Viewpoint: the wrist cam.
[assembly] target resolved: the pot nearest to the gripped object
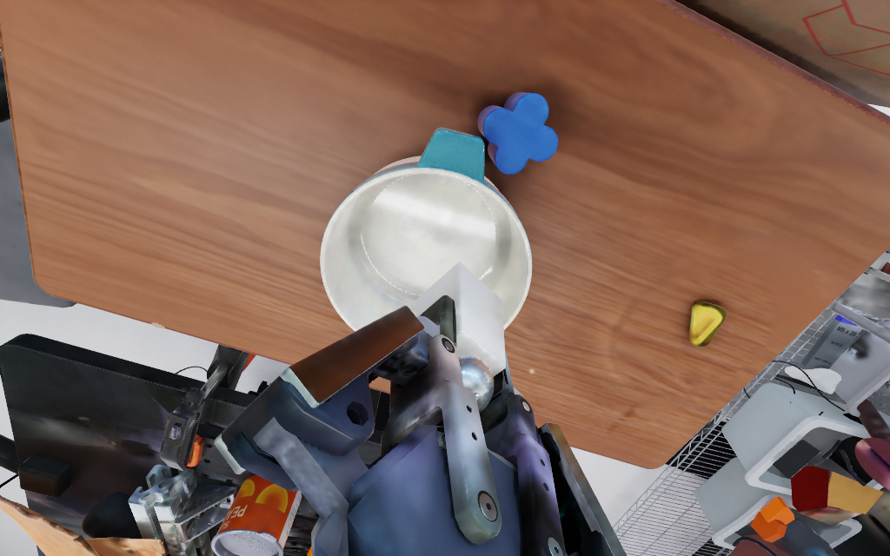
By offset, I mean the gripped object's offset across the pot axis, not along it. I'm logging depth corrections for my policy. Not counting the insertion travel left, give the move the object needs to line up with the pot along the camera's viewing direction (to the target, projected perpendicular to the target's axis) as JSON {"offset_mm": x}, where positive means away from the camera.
{"offset_mm": -8.1}
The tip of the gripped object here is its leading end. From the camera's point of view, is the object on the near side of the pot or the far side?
The far side.
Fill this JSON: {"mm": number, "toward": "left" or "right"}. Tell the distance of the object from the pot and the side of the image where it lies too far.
{"mm": 19.3, "toward": "right"}
